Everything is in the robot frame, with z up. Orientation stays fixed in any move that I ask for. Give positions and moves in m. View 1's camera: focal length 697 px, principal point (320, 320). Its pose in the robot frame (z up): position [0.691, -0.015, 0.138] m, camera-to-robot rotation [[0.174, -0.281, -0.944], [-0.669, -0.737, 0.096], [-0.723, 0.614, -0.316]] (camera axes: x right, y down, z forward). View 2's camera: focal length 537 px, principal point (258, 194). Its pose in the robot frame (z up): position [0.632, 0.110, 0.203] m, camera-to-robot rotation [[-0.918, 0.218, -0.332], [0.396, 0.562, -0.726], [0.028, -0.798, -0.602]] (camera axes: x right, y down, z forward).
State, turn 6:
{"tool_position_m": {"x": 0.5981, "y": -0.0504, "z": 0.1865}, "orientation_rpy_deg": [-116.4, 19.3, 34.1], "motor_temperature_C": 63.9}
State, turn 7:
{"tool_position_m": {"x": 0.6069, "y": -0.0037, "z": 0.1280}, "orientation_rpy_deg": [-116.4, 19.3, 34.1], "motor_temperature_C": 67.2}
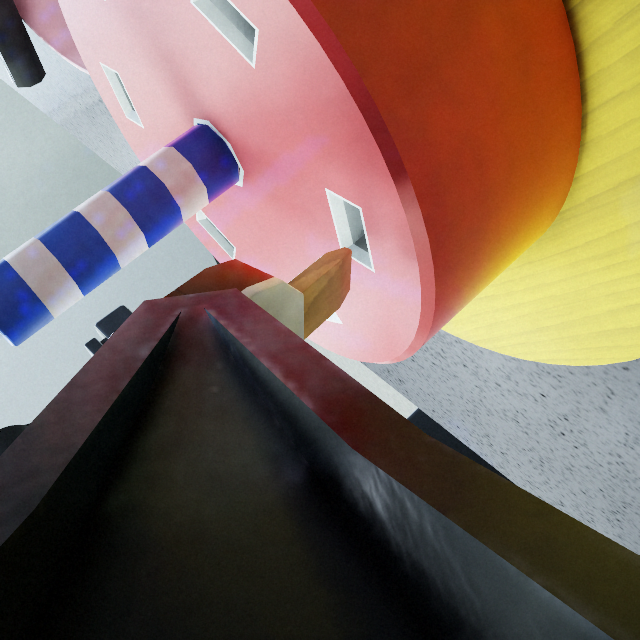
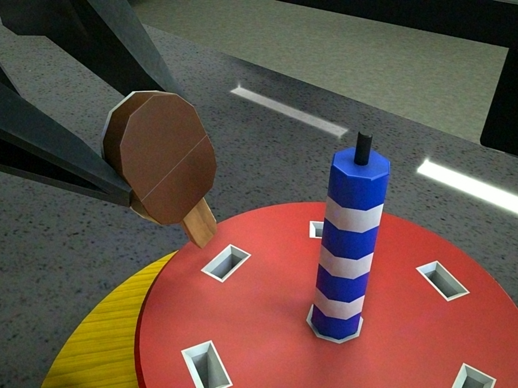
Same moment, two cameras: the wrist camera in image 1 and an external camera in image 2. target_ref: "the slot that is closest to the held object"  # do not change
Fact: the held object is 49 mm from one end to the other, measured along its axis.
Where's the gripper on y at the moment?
-0.0037
